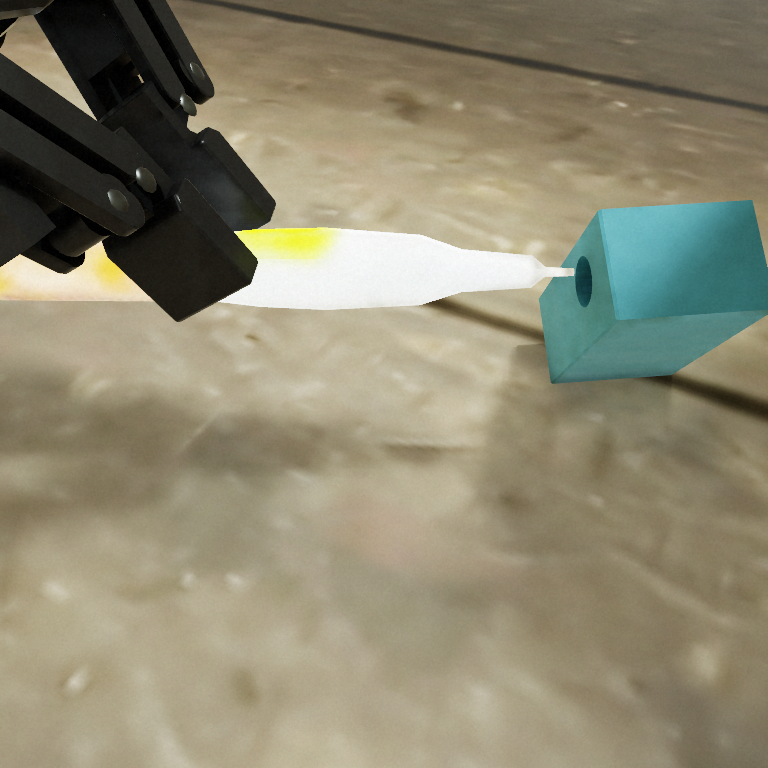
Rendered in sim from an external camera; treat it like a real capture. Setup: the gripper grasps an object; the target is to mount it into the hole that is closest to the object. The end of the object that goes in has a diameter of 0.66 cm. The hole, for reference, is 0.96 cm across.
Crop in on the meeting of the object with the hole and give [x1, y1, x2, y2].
[420, 160, 610, 350]
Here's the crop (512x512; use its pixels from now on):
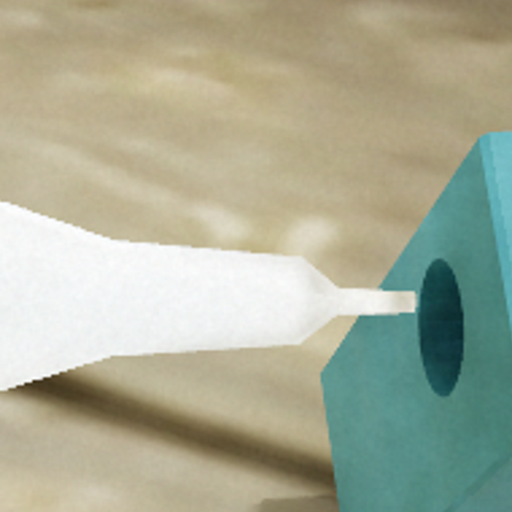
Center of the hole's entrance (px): (440, 328)
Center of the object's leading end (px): (413, 302)
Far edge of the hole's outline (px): (418, 329)
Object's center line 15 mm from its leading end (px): (196, 299)
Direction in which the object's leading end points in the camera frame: [1.00, 0.02, -0.07]
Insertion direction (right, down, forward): [1.00, -0.07, 0.06]
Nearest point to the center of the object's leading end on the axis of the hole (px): (408, 330)
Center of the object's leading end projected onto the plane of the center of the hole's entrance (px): (446, 300)
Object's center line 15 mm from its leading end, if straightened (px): (200, 316)
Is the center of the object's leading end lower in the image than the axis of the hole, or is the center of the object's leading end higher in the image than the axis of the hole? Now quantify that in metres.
0.0019 m higher
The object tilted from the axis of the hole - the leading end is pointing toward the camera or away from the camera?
Toward
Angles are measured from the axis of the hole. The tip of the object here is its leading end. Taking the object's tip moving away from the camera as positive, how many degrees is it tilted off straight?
-8.1°
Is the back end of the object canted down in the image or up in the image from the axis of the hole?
Up
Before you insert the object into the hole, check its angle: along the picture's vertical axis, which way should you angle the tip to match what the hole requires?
Up
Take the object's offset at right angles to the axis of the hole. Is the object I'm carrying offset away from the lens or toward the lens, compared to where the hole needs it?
It's offset toward the lens.
